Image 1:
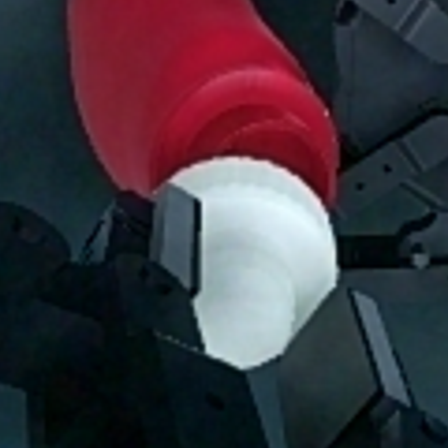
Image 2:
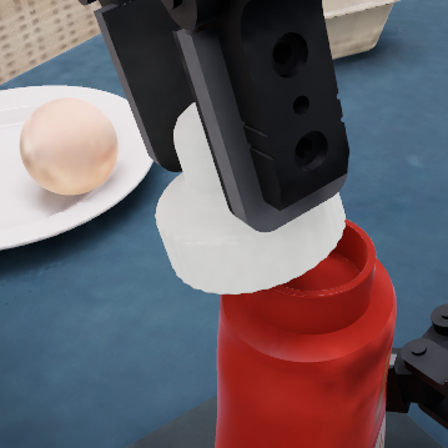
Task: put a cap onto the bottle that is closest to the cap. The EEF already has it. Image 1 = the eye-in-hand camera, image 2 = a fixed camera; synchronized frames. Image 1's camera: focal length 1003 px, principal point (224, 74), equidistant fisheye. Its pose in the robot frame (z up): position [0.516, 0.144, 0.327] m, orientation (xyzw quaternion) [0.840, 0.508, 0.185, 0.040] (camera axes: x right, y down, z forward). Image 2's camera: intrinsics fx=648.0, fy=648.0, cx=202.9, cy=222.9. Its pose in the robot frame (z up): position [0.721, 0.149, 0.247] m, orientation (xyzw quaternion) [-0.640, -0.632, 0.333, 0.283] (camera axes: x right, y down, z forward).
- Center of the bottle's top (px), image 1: (267, 192)
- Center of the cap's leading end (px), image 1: (233, 249)
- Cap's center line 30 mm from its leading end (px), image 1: (237, 328)
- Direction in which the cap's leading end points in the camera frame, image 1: [-0.01, -0.28, 0.96]
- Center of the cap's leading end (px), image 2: (256, 235)
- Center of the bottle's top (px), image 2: (308, 249)
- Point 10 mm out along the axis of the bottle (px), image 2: (310, 214)
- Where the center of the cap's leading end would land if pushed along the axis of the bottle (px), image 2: (257, 261)
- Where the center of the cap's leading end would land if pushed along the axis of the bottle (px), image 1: (223, 233)
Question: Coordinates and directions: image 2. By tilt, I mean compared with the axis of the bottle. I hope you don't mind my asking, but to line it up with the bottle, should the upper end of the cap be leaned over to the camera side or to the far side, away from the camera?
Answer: Camera side
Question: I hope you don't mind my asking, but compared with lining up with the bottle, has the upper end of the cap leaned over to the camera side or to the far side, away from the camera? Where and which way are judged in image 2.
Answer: Far side
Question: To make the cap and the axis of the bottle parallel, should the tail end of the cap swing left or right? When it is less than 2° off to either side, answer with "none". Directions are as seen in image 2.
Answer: Right
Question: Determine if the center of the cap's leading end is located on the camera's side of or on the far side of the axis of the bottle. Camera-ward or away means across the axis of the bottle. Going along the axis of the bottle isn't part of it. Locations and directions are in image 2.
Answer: Camera's side
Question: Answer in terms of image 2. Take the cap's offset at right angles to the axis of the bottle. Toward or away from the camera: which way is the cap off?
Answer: Toward the camera
